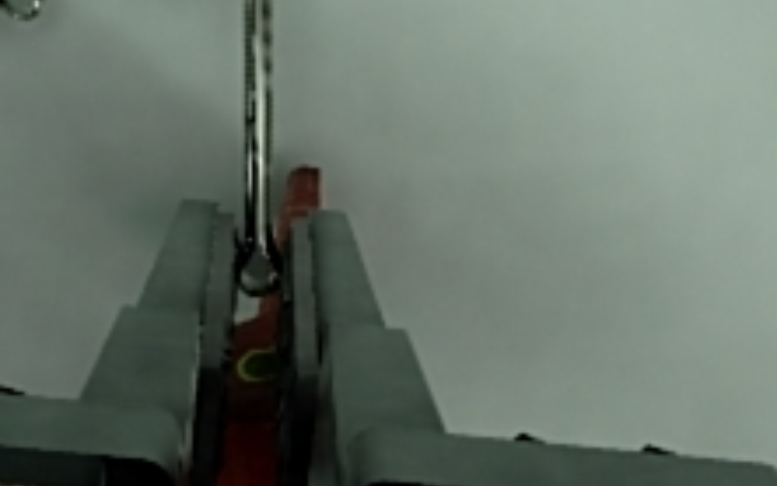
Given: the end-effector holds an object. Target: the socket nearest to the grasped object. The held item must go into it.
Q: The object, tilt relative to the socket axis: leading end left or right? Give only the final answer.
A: Left

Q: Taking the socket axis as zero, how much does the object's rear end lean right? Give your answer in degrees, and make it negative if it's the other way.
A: 9

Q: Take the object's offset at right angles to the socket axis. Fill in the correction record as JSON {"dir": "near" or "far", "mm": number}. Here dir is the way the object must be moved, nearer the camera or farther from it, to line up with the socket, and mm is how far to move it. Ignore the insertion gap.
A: {"dir": "far", "mm": 2.0}

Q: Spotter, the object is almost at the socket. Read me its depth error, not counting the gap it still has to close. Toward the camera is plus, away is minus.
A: +2.0 mm

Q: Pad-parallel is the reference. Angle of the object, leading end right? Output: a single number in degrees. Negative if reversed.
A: 5

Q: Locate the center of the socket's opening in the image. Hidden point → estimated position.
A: (282, 362)

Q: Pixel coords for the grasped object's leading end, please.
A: (258, 296)

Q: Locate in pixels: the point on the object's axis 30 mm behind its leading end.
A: (258, 50)

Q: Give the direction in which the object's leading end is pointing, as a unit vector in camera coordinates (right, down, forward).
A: [0.02, 0.96, 0.27]

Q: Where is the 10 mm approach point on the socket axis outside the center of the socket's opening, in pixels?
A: (269, 288)

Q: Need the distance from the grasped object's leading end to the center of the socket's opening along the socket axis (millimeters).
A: 10.1 mm

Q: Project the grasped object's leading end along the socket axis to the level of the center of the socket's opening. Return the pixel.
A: (272, 371)
